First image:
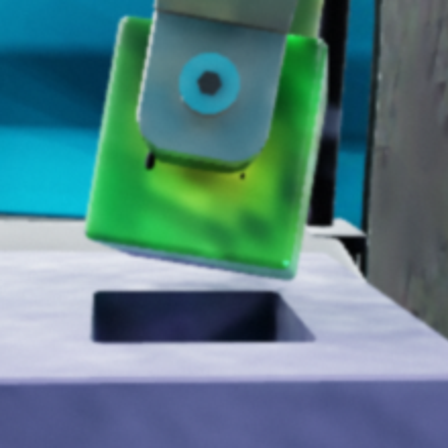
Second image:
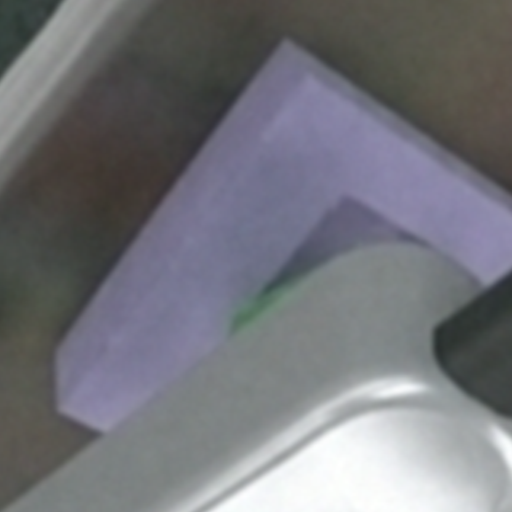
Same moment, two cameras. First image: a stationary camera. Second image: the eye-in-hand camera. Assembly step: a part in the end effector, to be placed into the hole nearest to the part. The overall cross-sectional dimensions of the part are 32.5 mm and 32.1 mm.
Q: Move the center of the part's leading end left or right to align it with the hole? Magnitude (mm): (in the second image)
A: 6 mm right
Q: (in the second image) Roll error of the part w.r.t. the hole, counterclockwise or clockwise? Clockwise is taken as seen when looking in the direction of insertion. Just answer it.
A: clockwise
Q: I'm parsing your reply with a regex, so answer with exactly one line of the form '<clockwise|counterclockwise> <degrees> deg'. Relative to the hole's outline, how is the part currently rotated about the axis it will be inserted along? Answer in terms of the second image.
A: clockwise 16 deg
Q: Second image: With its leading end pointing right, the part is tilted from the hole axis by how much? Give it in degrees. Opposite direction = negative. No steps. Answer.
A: 16
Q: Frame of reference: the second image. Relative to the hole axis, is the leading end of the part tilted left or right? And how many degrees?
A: 16 degrees right
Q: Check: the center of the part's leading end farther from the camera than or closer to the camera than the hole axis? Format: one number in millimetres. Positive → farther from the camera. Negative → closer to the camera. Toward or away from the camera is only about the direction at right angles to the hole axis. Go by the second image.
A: 2
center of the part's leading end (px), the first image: [197, 262]
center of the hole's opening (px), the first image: [195, 313]
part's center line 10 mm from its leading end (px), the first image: [207, 203]
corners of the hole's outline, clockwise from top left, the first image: [92, 290], [276, 290], [322, 342], [90, 343]
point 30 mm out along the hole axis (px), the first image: [200, 124]
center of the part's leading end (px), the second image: [341, 332]
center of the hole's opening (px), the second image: [354, 291]
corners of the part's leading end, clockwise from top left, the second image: [227, 314], [360, 238], [452, 347], [324, 413]
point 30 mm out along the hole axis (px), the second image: [400, 375]
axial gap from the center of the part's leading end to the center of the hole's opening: 7 mm
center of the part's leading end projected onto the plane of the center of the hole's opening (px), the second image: [332, 313]
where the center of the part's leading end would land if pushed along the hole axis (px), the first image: [196, 304]
